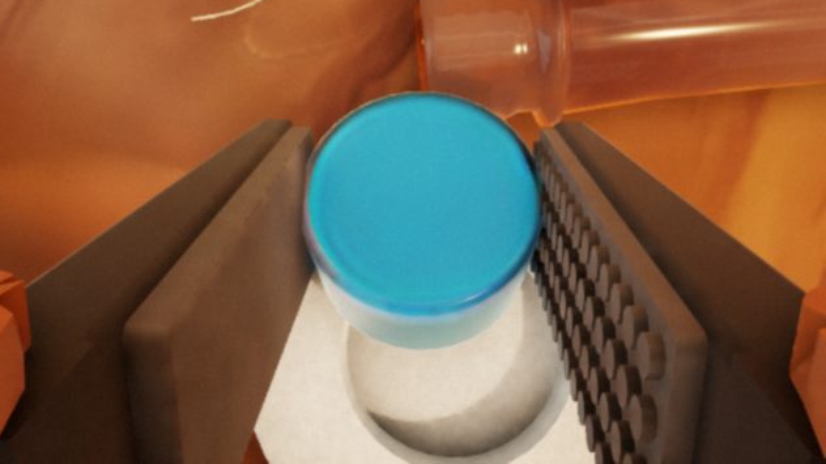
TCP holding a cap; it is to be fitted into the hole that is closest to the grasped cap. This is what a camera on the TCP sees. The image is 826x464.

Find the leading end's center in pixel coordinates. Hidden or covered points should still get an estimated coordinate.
(421, 249)
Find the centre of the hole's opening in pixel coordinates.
(457, 353)
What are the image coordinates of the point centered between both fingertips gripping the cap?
(422, 197)
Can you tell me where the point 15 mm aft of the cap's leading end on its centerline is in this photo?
(421, 210)
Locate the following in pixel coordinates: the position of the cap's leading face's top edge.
(421, 156)
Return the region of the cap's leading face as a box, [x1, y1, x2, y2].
[317, 156, 525, 351]
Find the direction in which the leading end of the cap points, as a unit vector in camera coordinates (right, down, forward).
[0.02, 0.38, 0.92]
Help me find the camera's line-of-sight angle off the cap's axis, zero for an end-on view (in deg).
21
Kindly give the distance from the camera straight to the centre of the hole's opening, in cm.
12.4 cm
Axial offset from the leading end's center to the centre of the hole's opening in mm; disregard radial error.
Unclear from nearly end-on: about 2 to 16 mm. A side view would settle it.
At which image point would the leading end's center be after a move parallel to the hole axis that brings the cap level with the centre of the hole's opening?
(421, 251)
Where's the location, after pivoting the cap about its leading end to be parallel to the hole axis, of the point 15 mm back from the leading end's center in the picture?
(423, 242)
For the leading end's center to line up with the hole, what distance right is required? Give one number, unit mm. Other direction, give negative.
5.8
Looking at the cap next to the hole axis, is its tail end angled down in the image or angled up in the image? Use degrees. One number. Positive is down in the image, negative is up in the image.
-17
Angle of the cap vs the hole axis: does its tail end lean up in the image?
yes
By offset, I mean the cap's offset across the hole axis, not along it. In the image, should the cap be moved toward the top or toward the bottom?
Bottom
